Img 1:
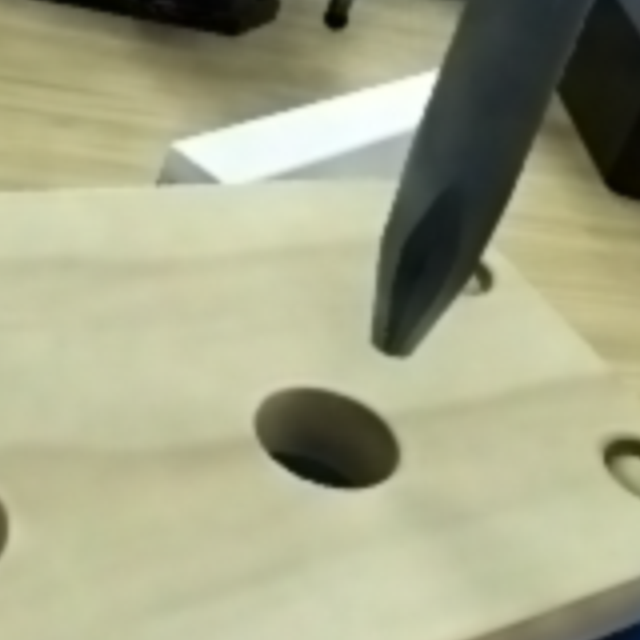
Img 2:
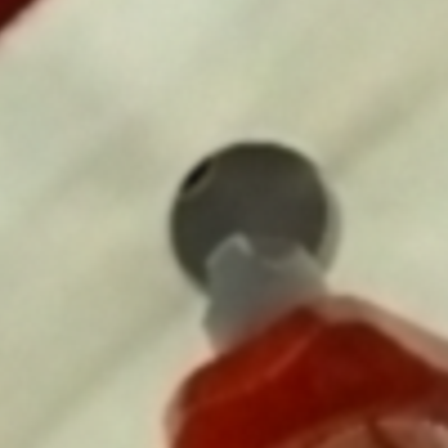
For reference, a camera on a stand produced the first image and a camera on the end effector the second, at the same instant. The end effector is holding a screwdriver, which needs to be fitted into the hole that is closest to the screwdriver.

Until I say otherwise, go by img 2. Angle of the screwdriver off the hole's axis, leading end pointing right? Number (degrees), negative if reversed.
-1.2

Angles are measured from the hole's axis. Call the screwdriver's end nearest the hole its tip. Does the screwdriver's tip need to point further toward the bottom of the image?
Yes

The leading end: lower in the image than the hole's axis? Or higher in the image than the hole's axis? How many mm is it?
Lower, 1.3 mm

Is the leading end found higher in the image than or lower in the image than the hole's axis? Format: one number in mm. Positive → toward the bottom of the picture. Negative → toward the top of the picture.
+1.3

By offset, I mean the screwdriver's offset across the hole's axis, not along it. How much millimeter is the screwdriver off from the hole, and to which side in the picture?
2.2 mm to the left

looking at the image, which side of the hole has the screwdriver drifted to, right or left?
left

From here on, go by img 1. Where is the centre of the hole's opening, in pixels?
(328, 435)

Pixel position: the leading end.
(389, 349)

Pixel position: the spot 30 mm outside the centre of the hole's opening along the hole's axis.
(435, 189)

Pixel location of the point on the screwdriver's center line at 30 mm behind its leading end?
(502, 67)

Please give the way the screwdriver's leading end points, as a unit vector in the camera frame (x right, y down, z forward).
[-0.40, 0.85, 0.34]

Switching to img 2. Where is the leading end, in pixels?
(244, 256)

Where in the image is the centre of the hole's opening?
(256, 226)

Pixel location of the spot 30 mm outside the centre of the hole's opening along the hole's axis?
(296, 270)

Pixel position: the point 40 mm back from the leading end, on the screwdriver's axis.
(310, 411)

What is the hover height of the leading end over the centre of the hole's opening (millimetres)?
11.3 mm

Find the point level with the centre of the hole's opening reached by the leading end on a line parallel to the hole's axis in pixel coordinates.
(231, 240)

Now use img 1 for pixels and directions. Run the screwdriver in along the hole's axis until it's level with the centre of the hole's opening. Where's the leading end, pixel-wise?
(351, 435)

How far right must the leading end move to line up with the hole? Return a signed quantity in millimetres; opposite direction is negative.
-2.1

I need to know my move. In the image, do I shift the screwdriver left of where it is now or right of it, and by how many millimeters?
Left of it, 2.1 mm

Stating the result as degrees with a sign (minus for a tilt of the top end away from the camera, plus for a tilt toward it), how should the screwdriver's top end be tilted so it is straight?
+8.8°

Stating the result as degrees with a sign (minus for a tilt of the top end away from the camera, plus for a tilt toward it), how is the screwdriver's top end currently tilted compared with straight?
-8.8°
